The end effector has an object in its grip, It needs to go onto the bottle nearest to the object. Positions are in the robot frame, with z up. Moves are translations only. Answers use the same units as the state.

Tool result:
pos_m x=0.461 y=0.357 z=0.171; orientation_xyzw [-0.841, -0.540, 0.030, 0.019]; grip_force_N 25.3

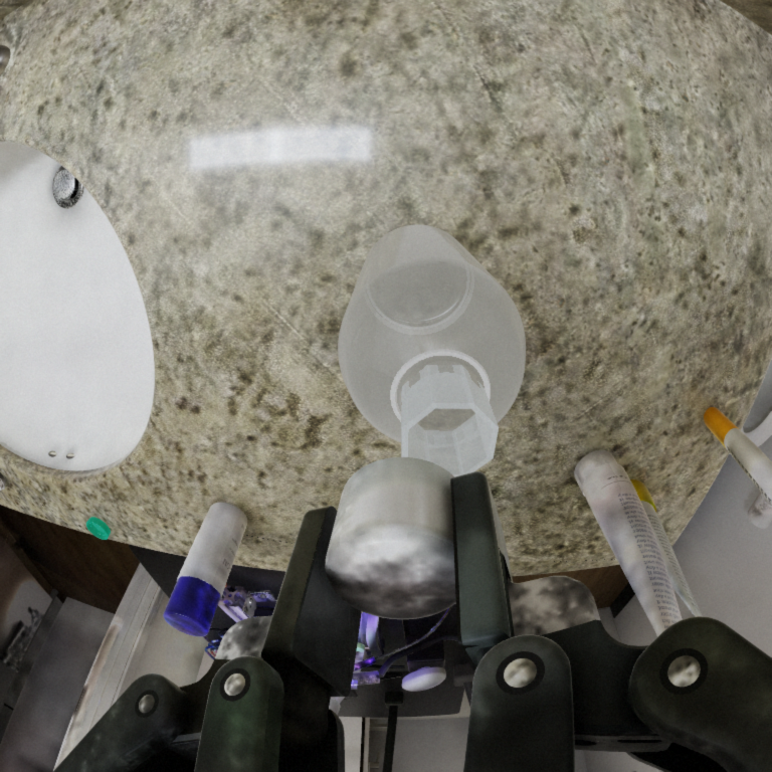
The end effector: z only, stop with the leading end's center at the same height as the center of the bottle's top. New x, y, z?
x=0.461 y=0.357 z=0.162
